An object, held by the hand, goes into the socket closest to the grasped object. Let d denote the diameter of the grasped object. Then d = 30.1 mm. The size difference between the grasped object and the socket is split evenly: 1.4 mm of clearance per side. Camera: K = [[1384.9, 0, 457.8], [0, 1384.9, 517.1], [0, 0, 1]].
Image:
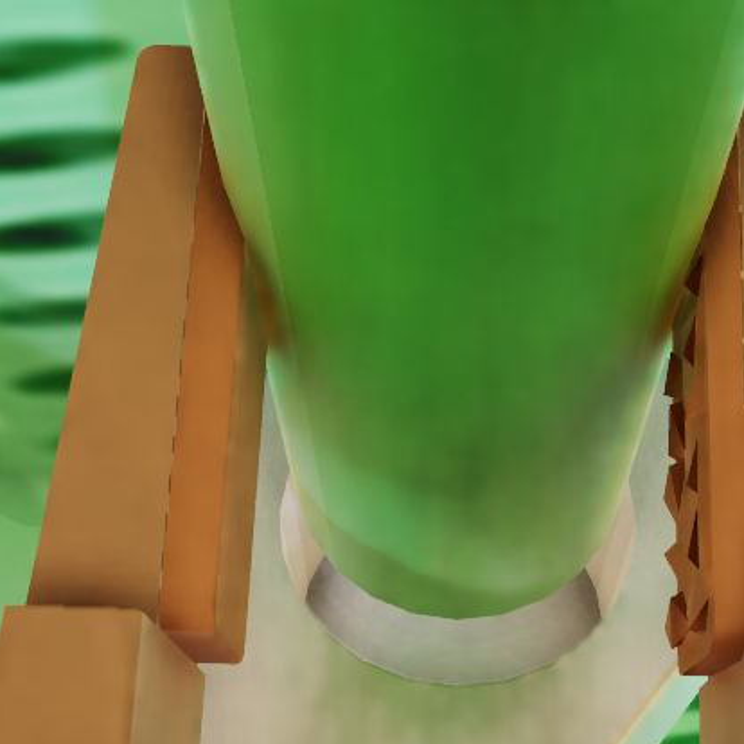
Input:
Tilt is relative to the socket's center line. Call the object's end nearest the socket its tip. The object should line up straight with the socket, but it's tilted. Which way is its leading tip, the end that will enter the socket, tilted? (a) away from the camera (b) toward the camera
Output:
a

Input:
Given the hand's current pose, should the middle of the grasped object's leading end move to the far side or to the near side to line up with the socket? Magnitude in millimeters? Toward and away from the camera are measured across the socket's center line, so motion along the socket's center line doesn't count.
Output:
Near side, 3.7 mm

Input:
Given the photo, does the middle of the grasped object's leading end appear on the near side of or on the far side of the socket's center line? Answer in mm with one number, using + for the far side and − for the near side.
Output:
3.7
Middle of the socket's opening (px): (458, 516)
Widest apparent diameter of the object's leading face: 331 px
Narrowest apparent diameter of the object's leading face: 299 px
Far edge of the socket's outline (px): (466, 366)
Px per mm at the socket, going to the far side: 9.6
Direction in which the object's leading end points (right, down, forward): [-0.01, 0.39, 0.92]
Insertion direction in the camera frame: [-0.03, 0.45, 0.89]
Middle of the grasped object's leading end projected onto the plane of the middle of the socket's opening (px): (458, 481)
